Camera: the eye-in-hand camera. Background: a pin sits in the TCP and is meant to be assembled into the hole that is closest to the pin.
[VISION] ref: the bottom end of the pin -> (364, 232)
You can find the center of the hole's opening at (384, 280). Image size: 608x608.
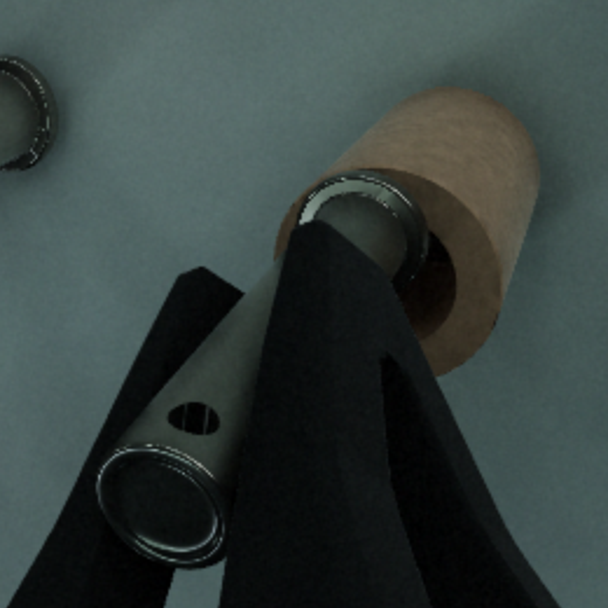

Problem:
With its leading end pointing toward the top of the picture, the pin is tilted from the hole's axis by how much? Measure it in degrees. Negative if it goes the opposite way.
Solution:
+1
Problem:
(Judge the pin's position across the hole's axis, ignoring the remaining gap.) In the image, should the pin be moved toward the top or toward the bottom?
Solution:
Bottom
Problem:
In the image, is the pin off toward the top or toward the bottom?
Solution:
Top
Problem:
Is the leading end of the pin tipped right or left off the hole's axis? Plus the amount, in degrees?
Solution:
0°
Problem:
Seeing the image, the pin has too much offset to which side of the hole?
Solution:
The left
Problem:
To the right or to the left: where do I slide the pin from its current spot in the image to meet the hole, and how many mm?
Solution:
To the right, 3 mm
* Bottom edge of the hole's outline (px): (385, 345)
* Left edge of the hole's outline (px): (314, 273)
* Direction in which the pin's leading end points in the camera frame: [0.21, -0.37, 0.90]
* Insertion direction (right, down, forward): [0.22, -0.36, 0.91]
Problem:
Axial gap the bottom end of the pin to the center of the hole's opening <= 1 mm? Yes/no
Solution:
Yes
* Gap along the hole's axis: 0 mm
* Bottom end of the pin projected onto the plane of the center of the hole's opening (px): (365, 231)
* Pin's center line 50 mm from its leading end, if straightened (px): (218, 424)
